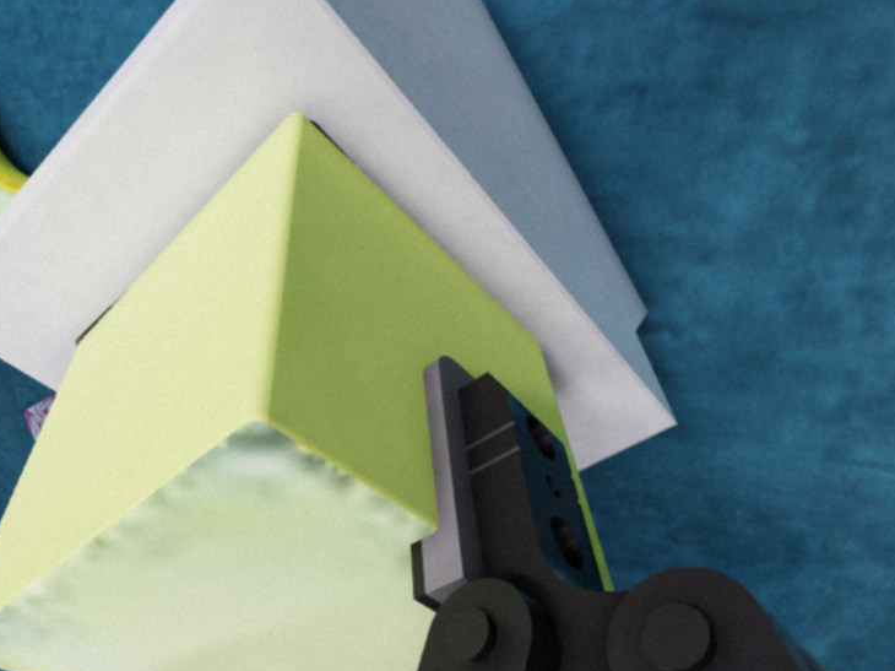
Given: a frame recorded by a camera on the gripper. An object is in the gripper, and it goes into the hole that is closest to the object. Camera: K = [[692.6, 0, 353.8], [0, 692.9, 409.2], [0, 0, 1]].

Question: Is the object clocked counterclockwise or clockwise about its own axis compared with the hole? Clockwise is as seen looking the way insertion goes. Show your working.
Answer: Across its leading end, its midline runs from (171, 238) to (417, 421)
Matched to the hole, that would run from (176, 233) to (412, 424)
So it's rolled about 3° counterclockwise
Answer: Counterclockwise
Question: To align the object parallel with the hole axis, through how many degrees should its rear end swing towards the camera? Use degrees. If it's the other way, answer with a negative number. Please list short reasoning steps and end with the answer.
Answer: If it were straight, the object would be seen about 40° from end-on
It's seen about 40° from end-on
Its rear end leans 40 - 40 = 0°
Answer: 0
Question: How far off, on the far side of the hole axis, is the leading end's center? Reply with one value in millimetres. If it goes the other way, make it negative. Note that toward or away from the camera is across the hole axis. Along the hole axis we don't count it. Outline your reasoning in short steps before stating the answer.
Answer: Leading end at (309, 340), hole at (308, 351)
Gap along the axis ≈ 0.5 mm
Pushed straight in, it lands at (309, 339)
Its miss has a component of 12.1 px towards the camera
Scale that way ≈ 3.55 px/mm
Offset = 12.1 / 3.55 = 3.4 mm
Answer: -3.4
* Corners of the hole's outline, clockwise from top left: (70, 342), (309, 115), (541, 360), (308, 495)
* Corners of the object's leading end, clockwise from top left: (296, 105), (541, 341), (317, 485), (76, 340)
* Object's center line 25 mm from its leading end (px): (303, 426)
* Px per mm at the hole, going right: 4.6
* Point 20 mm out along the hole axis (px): (304, 417)
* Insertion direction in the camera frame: [0.00, -0.71, 0.70]
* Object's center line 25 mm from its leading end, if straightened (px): (303, 425)
